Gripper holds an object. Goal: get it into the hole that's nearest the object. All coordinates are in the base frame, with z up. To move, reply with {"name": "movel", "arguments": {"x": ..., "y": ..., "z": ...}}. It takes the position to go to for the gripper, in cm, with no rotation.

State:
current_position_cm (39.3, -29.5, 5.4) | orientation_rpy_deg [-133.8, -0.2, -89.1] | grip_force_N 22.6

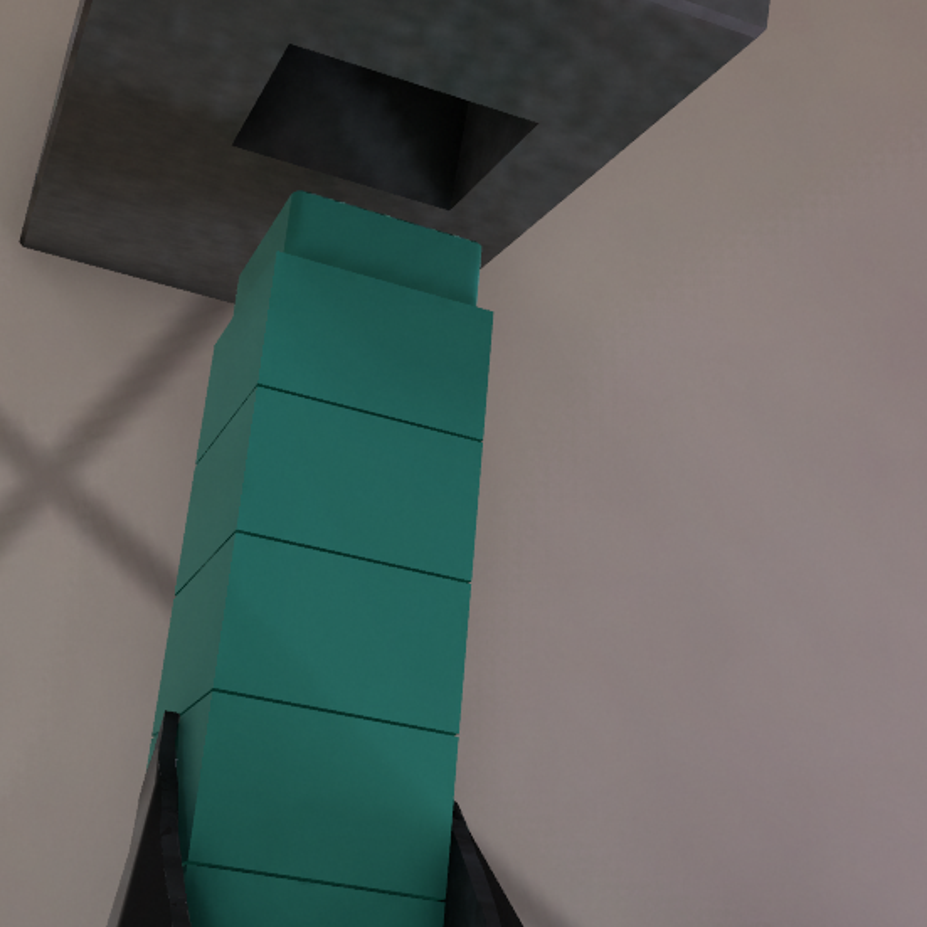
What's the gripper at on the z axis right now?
5.4
